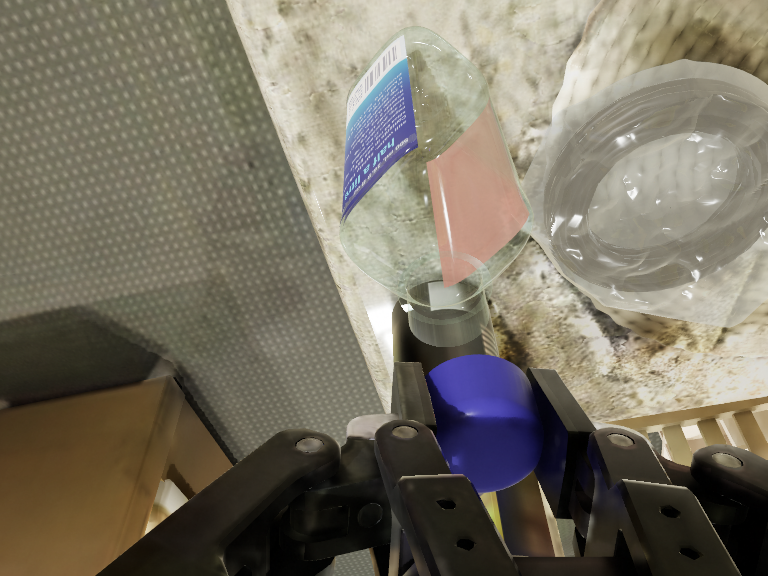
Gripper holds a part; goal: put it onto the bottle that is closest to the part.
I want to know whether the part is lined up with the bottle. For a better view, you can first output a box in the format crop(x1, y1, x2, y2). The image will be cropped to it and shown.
crop(270, 120, 640, 490)
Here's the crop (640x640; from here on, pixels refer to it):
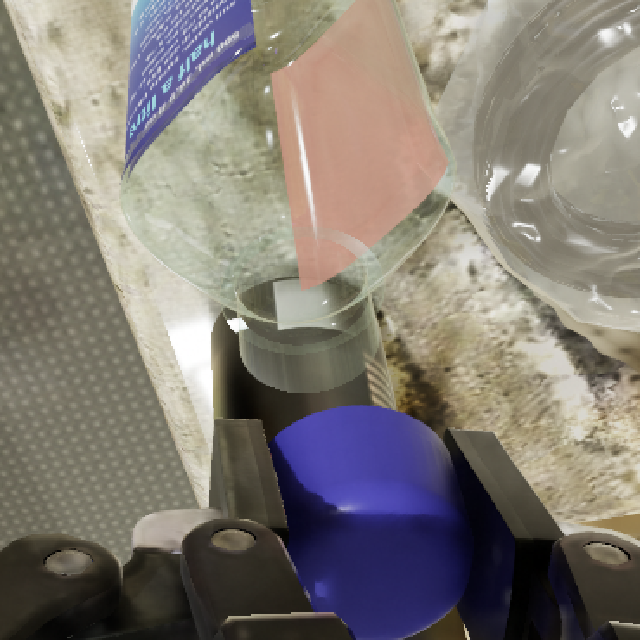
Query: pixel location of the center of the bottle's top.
x=309, y=345
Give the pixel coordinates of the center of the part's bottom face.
x=350, y=484
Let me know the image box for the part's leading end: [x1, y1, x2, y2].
[248, 403, 453, 558]
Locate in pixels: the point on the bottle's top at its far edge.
x=317, y=392
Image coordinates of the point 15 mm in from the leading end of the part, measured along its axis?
x=364, y=557
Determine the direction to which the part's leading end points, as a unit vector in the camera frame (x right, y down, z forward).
[-0.01, -0.53, 0.85]
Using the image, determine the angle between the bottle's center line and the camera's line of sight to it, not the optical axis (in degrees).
45
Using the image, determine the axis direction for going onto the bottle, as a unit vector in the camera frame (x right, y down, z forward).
[-0.02, -0.66, 0.75]
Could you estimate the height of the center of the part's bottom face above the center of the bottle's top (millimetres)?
37.4
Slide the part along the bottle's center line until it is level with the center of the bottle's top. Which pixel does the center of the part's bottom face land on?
x=324, y=319
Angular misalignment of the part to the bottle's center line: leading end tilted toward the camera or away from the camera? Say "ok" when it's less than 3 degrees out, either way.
Away
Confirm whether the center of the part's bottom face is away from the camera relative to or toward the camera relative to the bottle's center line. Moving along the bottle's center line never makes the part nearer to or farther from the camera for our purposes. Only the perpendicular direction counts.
Toward
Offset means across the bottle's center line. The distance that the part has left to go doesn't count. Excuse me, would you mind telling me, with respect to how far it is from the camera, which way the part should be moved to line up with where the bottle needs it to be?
Farther from the camera
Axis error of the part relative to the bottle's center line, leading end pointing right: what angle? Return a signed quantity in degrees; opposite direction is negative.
-1
